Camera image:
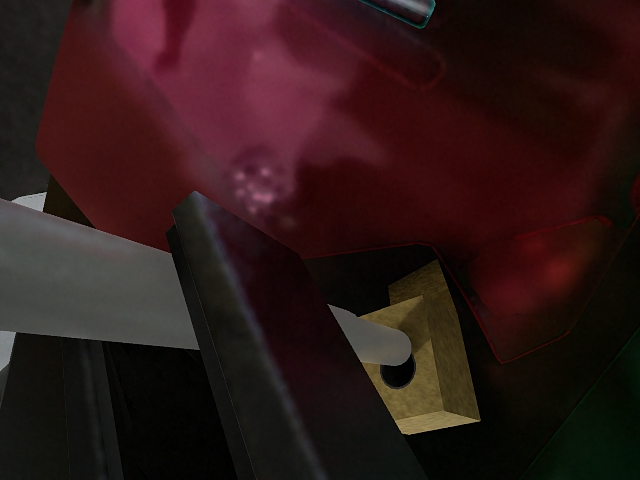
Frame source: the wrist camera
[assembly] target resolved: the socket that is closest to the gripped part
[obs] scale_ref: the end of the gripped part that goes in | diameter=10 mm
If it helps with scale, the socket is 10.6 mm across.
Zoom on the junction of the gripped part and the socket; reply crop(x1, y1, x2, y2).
crop(290, 270, 440, 420)
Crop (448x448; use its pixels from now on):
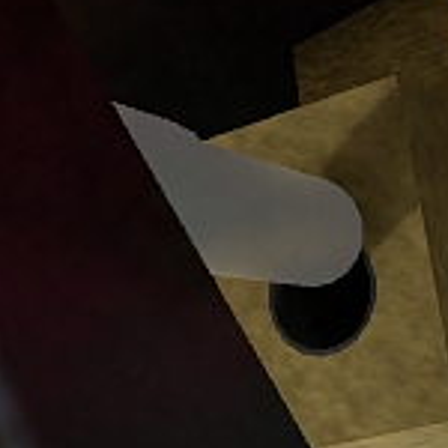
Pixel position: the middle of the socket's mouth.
[320, 292]
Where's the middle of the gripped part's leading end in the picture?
[314, 232]
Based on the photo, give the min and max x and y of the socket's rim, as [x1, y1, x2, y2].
[273, 235, 370, 350]
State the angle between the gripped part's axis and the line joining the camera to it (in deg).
19.0°
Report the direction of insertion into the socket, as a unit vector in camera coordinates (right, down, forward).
[0.63, 0.36, 0.69]
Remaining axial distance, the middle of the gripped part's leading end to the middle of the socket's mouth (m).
0.001 m
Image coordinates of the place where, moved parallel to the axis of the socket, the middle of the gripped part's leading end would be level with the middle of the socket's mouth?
[321, 235]
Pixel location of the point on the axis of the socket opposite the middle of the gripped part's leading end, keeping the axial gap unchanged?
[314, 289]
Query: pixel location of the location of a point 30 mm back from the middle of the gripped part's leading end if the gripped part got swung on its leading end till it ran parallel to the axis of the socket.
[117, 153]
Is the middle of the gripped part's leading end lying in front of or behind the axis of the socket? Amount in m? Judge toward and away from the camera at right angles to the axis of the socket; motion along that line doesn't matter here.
Behind, 0.002 m
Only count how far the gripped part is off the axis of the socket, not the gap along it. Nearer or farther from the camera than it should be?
farther
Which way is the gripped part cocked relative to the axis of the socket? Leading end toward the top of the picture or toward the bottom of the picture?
Up
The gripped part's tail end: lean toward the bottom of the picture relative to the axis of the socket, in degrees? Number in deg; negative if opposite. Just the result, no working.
3.7
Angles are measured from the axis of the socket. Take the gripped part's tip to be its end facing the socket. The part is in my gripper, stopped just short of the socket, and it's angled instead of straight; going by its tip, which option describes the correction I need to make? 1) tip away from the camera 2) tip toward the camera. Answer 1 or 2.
2
